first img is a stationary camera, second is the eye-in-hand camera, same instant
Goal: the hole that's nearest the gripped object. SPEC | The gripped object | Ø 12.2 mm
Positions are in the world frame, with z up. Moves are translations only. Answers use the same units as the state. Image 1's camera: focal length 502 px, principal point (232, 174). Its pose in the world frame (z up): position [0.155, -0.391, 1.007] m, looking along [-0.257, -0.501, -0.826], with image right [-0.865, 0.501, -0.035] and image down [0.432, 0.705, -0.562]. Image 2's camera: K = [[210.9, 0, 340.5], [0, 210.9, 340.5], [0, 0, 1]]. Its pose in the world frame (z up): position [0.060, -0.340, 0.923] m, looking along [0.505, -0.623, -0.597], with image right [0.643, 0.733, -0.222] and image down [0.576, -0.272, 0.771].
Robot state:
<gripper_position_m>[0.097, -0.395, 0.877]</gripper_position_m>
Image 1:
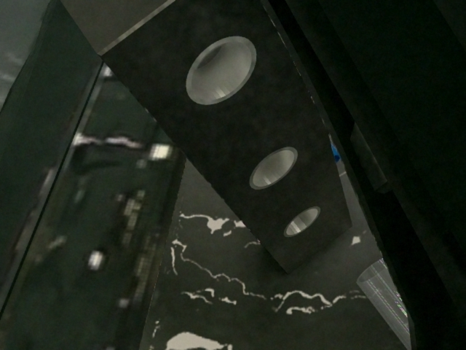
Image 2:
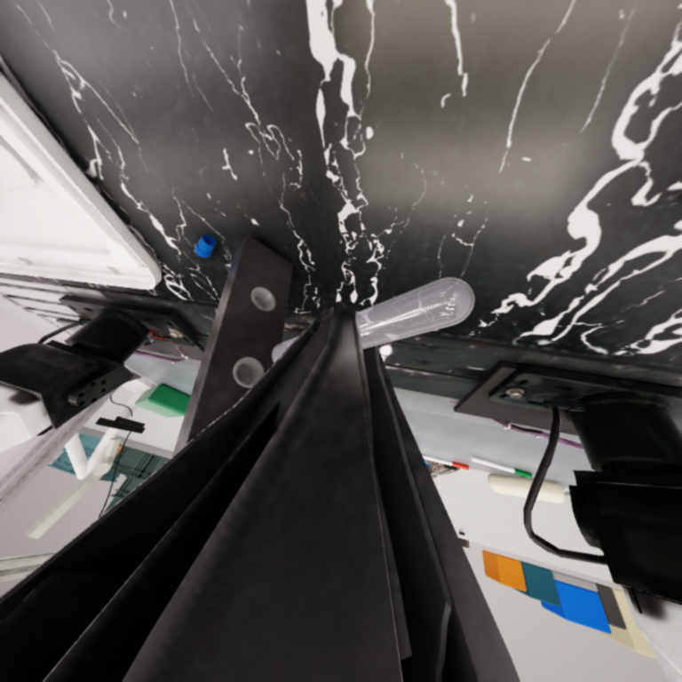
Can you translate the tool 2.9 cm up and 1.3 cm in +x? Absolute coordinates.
[0.110, -0.395, 0.906]
